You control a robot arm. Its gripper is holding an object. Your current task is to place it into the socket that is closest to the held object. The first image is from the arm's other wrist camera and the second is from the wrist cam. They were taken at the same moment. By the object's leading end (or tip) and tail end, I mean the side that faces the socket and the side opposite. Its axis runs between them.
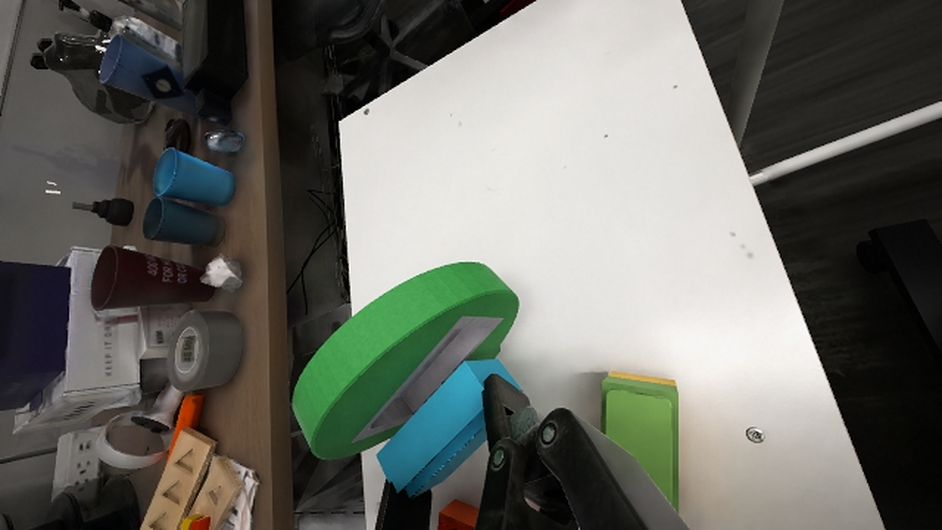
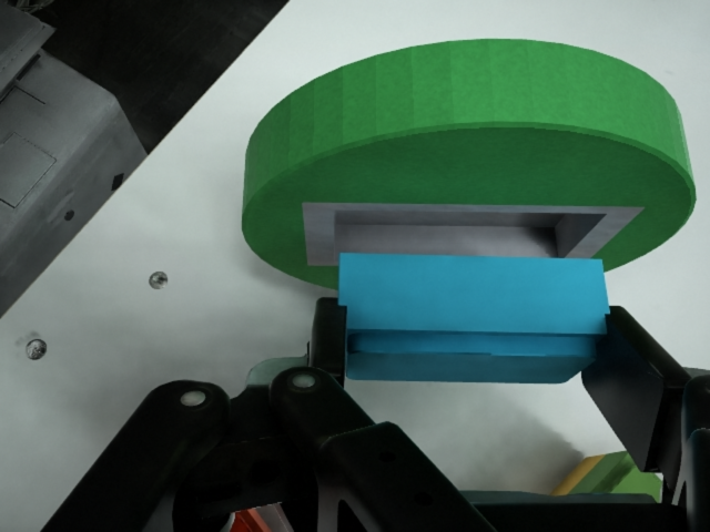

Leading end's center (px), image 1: x=439, y=405
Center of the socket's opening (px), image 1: x=431, y=377
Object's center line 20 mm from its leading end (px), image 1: x=462, y=443
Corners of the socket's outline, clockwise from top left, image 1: x=455, y=329, x=491, y=328, x=413, y=413, x=366, y=430
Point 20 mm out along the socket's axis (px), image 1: x=455, y=410
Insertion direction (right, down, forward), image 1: [-0.62, -0.65, 0.45]
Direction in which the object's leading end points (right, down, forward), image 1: [-0.57, -0.65, 0.51]
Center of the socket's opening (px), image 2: x=458, y=239
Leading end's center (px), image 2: x=459, y=280
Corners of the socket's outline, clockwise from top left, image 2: x=334, y=210, x=607, y=213, x=558, y=263, x=333, y=261
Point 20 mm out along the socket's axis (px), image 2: x=462, y=308
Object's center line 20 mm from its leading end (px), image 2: x=463, y=354
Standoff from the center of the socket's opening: 14.3 mm
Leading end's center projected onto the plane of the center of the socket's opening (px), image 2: x=456, y=230
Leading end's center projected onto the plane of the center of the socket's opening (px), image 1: x=422, y=381
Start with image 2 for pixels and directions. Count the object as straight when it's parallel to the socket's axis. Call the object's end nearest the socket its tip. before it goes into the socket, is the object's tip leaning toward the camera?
no
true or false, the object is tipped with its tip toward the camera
false
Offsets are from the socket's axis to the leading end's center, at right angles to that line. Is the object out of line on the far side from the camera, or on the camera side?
On the camera side, 6.6 mm.
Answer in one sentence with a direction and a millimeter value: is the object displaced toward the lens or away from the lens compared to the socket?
It is displaced 6.6 mm toward the lens.
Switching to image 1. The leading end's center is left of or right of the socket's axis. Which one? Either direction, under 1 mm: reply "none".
Left
